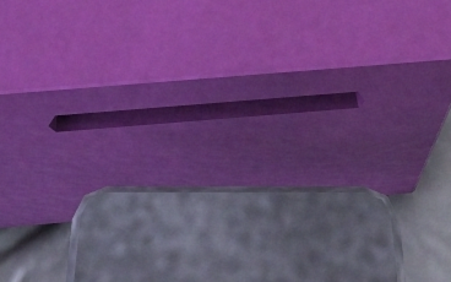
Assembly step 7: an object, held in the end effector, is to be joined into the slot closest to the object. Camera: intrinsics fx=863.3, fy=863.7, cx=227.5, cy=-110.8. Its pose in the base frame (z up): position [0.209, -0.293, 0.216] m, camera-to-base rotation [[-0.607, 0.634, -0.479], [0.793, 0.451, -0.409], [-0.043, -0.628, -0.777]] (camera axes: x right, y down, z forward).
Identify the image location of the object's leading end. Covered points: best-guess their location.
[235, 185]
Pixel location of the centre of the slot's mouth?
[207, 111]
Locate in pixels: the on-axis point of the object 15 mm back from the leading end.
[235, 271]
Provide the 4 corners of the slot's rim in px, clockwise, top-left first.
[44, 116], [366, 90], [362, 107], [50, 132]
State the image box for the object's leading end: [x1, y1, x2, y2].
[89, 182, 382, 189]
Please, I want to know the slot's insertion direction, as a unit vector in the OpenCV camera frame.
[-0.08, -0.77, 0.63]
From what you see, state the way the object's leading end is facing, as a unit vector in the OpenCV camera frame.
[0.00, -0.81, 0.58]
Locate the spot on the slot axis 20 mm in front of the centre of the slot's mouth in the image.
[215, 215]
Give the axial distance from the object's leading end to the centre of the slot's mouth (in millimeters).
14 mm
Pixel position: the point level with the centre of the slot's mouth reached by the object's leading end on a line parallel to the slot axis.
[229, 114]
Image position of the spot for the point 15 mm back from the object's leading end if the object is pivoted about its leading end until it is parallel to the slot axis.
[242, 270]
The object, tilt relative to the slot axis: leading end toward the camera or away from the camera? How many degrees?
Toward, 3°
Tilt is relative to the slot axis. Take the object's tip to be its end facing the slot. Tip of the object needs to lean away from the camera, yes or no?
Yes
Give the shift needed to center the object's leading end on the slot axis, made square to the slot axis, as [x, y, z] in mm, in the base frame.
[2.7, -3.0, 2.1]
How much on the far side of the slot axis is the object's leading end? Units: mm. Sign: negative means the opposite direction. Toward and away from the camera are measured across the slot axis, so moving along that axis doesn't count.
2
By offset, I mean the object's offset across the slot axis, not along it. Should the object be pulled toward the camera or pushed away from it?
pulled
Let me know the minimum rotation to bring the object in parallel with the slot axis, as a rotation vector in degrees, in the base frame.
[2, -2, 5]
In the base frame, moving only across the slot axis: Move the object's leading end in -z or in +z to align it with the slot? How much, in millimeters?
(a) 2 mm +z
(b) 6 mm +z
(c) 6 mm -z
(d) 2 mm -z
a
